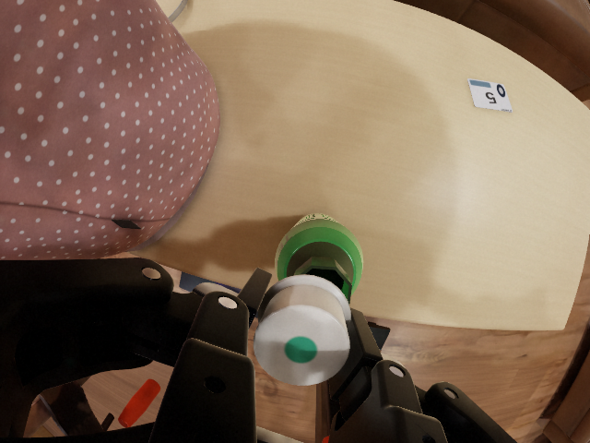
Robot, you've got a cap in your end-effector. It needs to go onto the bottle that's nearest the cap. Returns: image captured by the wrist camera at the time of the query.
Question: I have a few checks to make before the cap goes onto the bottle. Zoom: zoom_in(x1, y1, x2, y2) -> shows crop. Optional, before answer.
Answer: zoom_in(220, 220, 390, 390)
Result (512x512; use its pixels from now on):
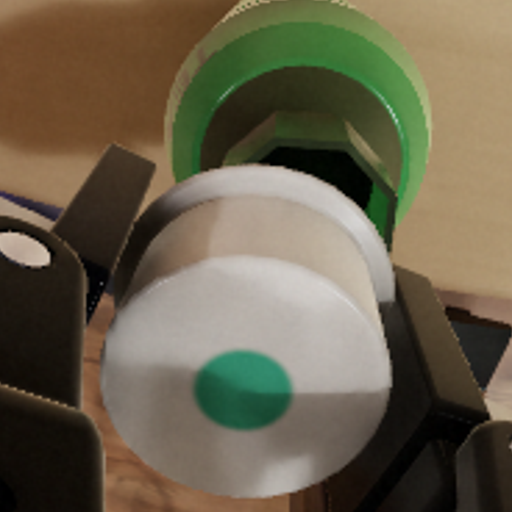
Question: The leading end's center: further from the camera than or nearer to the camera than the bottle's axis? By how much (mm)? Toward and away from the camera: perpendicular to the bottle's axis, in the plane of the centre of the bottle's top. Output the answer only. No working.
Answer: 3.1 mm further
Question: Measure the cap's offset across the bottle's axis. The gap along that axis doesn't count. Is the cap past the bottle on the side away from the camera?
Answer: Yes
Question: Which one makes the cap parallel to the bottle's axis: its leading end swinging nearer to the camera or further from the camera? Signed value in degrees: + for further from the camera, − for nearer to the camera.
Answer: 0
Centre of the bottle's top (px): (305, 225)
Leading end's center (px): (253, 295)
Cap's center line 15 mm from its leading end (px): (246, 351)
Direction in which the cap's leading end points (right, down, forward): [0.08, -0.06, 0.99]
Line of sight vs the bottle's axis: 20°
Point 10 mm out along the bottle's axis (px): (307, 248)
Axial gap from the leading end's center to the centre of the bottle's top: 19.5 mm
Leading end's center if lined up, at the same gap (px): (308, 275)
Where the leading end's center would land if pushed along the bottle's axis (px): (259, 242)
